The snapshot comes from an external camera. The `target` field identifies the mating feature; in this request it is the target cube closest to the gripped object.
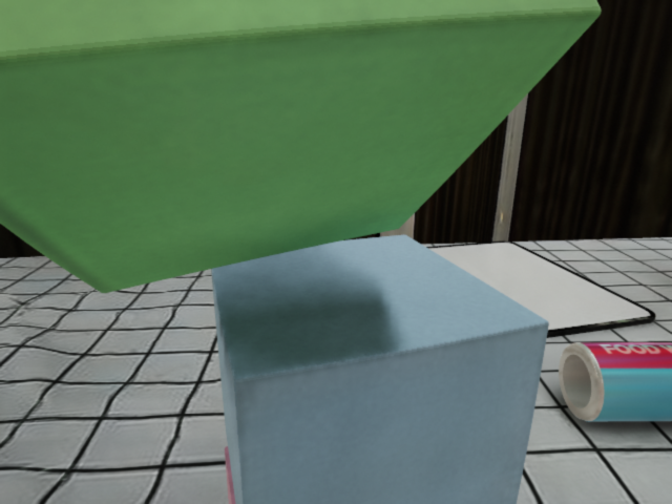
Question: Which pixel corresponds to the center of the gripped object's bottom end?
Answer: [274, 201]
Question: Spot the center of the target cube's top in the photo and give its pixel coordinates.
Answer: [350, 280]
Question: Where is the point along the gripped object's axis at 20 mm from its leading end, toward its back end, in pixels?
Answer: [247, 98]
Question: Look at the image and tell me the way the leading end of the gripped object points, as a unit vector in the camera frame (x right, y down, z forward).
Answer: [0.27, 0.93, -0.24]
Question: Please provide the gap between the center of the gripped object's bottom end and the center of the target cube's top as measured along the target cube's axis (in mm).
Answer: 30.7 mm
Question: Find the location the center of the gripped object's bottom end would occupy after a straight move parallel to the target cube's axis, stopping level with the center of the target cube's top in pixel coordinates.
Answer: [280, 362]
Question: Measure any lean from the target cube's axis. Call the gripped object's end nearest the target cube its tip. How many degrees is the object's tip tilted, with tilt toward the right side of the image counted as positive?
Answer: 15°
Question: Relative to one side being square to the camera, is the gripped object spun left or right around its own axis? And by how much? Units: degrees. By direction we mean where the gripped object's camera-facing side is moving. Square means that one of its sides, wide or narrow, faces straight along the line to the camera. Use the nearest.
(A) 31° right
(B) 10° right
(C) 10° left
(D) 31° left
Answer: B
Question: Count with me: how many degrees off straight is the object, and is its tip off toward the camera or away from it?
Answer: 34 degrees, toward the camera.
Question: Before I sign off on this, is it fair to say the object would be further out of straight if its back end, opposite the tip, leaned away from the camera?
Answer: Yes
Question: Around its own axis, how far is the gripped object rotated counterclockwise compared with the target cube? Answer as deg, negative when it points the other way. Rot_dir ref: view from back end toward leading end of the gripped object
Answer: -2
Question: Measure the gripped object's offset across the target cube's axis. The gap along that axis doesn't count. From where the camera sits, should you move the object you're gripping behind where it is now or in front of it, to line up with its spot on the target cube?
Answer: Behind
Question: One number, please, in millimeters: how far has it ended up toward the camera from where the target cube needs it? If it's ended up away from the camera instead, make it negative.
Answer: +38.8 mm
